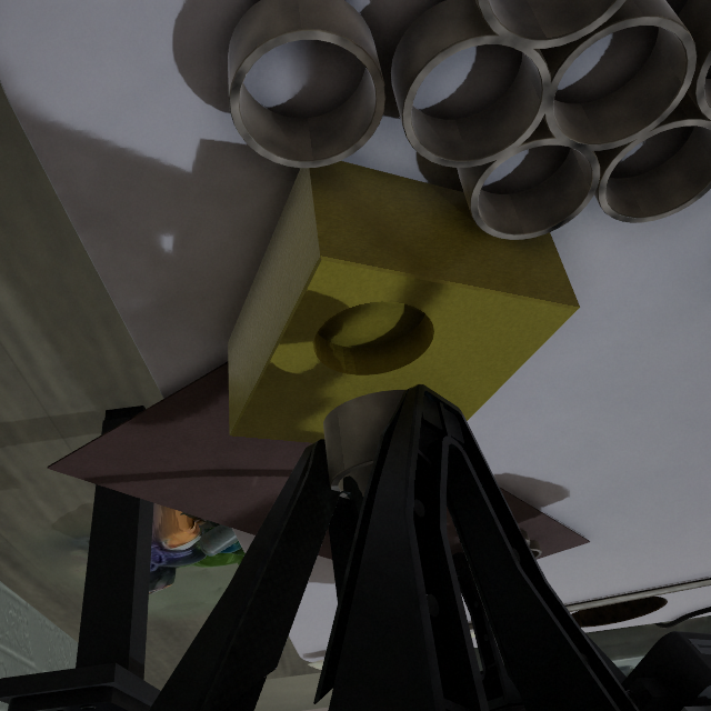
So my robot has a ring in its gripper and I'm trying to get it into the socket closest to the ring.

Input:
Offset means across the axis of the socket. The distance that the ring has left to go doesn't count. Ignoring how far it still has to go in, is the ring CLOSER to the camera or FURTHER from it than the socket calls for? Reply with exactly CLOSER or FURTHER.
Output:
FURTHER
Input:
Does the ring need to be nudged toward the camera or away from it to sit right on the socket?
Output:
Toward it
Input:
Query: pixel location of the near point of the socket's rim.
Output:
[367, 303]
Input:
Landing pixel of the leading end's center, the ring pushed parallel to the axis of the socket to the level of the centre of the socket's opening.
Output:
[373, 348]
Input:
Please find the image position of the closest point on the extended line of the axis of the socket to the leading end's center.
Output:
[386, 411]
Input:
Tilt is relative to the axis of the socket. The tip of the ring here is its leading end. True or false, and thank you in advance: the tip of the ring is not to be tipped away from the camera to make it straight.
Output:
False
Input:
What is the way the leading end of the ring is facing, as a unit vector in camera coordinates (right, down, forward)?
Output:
[-0.12, -0.86, 0.49]
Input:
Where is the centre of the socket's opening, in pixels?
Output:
[374, 341]
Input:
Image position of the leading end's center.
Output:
[385, 418]
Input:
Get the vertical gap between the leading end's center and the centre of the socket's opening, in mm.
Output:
17.7
